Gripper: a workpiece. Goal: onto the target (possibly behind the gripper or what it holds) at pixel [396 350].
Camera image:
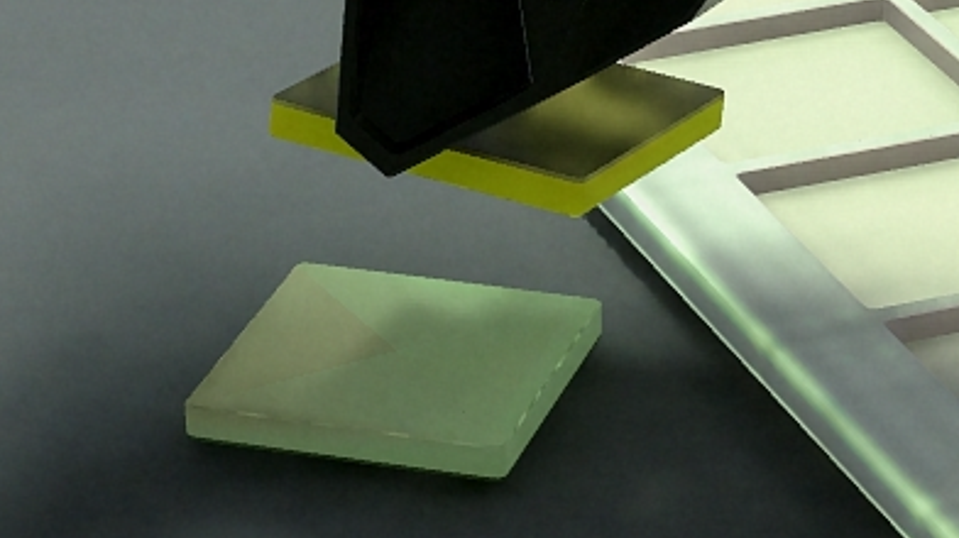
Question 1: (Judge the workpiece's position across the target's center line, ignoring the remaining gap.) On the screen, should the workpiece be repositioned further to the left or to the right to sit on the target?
It should be repositioned further to the left.
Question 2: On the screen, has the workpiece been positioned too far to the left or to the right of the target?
It has been positioned too far to the right.
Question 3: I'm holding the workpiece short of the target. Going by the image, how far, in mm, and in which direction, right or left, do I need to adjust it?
8.5 mm, left
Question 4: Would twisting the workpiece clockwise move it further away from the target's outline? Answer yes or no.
Yes
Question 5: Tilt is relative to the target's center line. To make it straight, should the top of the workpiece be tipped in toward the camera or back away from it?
It should be tipped 5 degrees in toward the camera.
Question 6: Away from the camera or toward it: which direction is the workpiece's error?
Toward the camera.
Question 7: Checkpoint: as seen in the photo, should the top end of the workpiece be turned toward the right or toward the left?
left
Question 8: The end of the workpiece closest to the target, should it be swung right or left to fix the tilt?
It should be swung right.
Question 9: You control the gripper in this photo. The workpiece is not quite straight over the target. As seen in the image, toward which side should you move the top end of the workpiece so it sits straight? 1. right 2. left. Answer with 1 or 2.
2
